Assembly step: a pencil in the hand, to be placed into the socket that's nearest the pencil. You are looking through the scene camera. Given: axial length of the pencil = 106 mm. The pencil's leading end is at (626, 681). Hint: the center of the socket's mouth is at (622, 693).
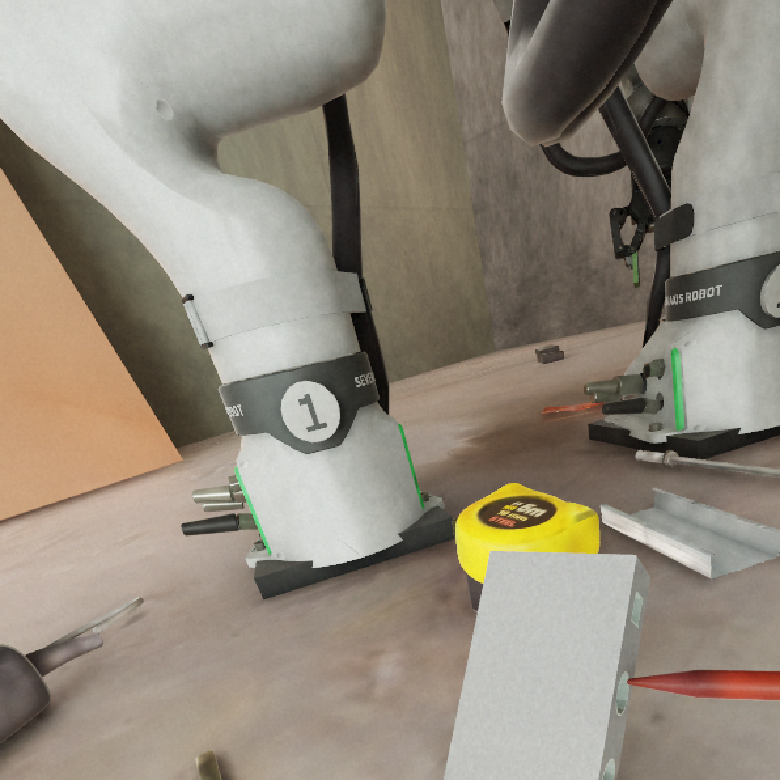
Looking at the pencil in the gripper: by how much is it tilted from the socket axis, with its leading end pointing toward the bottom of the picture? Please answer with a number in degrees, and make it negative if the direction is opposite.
7.6
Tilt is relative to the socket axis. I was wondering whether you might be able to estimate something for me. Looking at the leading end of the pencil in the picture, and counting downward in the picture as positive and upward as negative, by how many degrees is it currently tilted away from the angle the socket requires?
+7.6°
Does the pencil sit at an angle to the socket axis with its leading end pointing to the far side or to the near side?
Near side
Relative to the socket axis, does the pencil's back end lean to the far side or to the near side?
Far side
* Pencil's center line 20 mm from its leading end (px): (709, 684)
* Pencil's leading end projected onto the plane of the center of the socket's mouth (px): (622, 681)
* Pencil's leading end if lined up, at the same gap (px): (627, 694)
